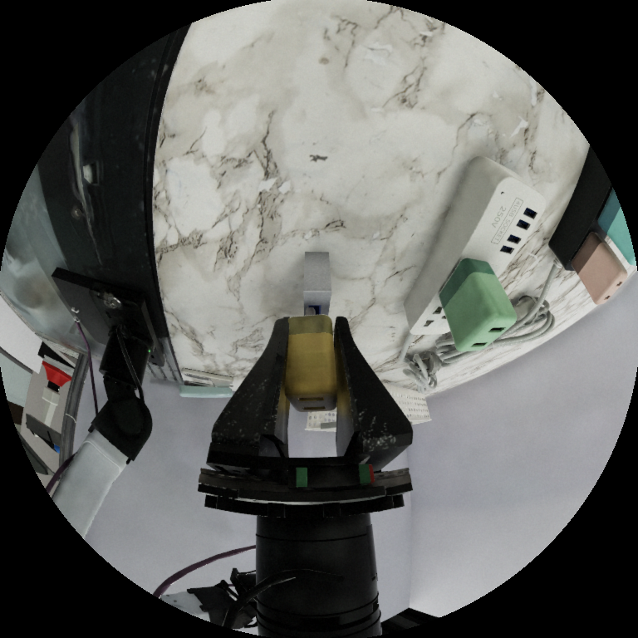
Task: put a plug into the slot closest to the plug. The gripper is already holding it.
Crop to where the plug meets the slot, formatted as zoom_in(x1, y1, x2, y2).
zoom_in(250, 300, 350, 400)
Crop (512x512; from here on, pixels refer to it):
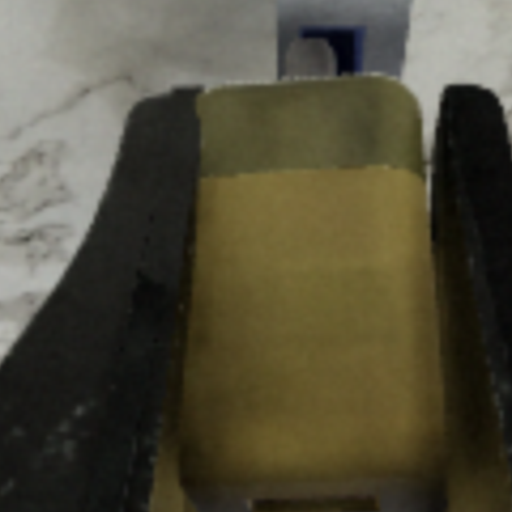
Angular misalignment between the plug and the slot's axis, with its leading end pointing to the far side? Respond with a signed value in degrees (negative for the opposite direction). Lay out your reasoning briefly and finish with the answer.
If it were straight, the plug would be seen about 56° from end-on
It's seen about 51° from end-on
Its tail end leans 56 - 51 = 5° to the near side, so its leading end points to the far side
Answer: 5
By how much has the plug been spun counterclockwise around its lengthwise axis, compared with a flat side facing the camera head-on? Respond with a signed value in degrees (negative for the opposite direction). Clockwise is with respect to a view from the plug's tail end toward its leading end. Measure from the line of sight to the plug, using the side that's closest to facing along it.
6
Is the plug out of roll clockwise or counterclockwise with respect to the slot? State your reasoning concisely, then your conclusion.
Across its leading end, its midline runs from [295, 73] to [334, 70]
Matched to the slot, that would run from [295, 72] to [335, 72]
So it's rolled about 7° counterclockwise
Answer: Counterclockwise
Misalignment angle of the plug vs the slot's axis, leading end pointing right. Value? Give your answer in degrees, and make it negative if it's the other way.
0
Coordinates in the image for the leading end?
[315, 72]
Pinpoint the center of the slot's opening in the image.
[331, 64]
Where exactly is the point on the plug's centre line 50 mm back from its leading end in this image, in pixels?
[319, 426]
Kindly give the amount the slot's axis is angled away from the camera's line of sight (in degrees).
56°
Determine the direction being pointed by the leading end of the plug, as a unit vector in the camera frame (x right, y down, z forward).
[-0.03, -0.79, 0.61]
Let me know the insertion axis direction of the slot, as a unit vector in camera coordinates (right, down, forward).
[-0.02, -0.84, 0.54]
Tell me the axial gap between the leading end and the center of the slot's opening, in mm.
1.1 mm
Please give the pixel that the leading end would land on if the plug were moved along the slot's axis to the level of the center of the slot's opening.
[315, 65]
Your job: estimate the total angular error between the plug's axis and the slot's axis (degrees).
5°
